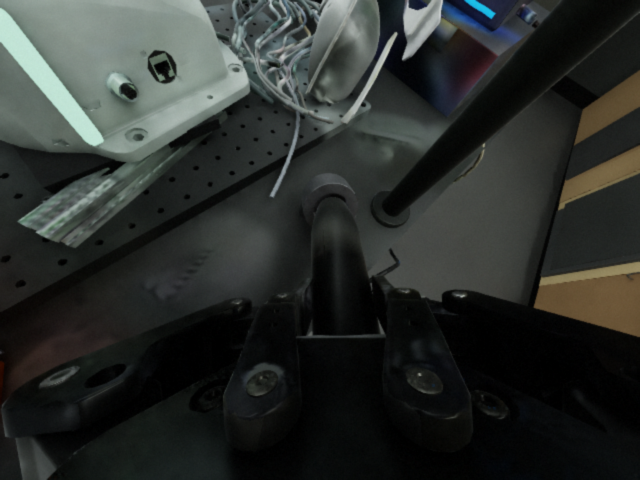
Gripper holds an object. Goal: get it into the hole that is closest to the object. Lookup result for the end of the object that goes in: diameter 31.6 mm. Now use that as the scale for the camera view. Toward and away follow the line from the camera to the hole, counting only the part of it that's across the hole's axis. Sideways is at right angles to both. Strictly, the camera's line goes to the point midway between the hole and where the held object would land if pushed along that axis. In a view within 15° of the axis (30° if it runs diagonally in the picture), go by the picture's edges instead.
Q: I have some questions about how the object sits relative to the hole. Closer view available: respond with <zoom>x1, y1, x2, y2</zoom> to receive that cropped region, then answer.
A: <zoom>250, 140, 440, 330</zoom>
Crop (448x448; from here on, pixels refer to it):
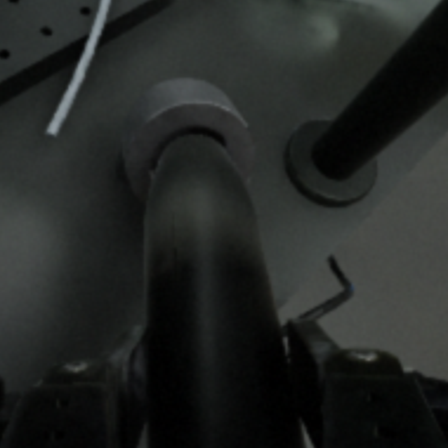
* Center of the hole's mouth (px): [191, 165]
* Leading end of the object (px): [192, 157]
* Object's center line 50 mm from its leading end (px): [204, 264]
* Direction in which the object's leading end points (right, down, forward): [-0.04, -0.79, 0.61]
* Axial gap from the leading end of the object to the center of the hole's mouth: 0.005 m
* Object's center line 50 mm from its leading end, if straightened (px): [222, 233]
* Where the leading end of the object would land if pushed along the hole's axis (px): [190, 152]
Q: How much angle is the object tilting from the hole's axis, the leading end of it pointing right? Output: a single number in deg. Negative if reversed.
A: 10.1
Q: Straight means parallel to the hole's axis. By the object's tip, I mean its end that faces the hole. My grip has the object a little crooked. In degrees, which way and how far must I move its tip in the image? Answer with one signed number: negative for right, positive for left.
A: 10.1°
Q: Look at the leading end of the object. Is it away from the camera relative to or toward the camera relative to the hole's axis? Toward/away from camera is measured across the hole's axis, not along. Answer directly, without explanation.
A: Toward
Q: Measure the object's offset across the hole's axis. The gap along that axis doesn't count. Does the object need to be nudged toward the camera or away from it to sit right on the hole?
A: Away from it
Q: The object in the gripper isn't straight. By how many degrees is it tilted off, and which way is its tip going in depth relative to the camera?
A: 13.3°, tip toward the camera
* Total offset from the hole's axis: 0.006 m
